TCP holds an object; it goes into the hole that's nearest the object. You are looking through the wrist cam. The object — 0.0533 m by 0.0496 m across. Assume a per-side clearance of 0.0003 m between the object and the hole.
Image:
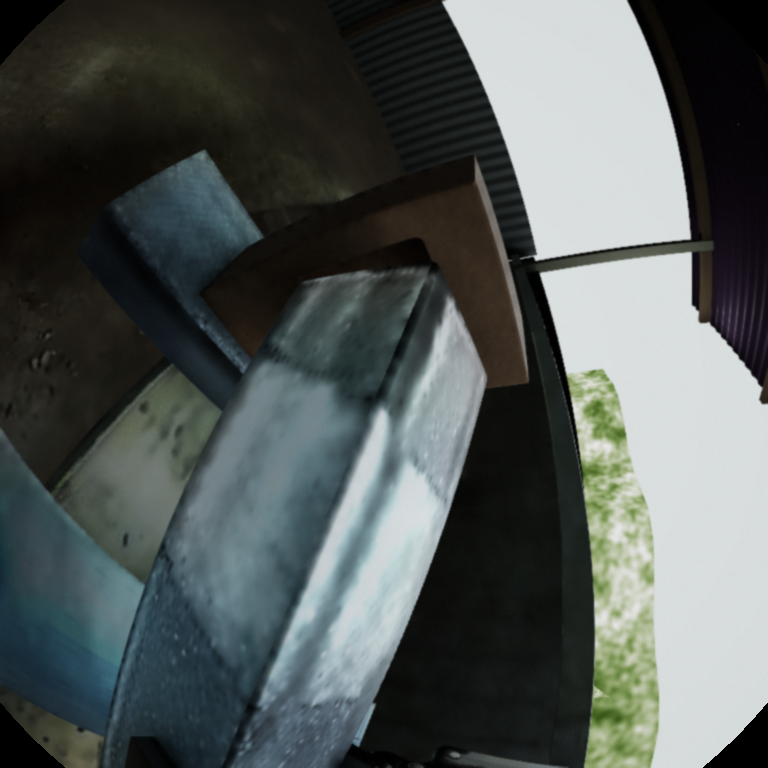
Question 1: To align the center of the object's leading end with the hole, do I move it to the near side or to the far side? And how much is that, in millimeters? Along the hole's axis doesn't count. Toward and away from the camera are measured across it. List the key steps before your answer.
Leading end at [396, 331], hole at [384, 317]
Gap along the axis ≈ 15.4 mm
Pushed straight in, it lands at [405, 304]
Its miss has a component of 18.6 px to the near side
Scale that way ≈ 2.13 px/mm
Offset = 18.6 / 2.13 = 8.7 mm
Final answer: Far side, 8.7 mm

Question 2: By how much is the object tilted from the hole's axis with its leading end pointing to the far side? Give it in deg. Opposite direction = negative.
-16

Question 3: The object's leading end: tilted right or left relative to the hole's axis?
Right
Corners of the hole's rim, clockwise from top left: [296, 278], [421, 235], [469, 358], [360, 375]
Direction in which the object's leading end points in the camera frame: [0.35, -0.84, 0.41]
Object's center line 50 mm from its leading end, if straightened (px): [354, 467]
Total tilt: 16 degrees
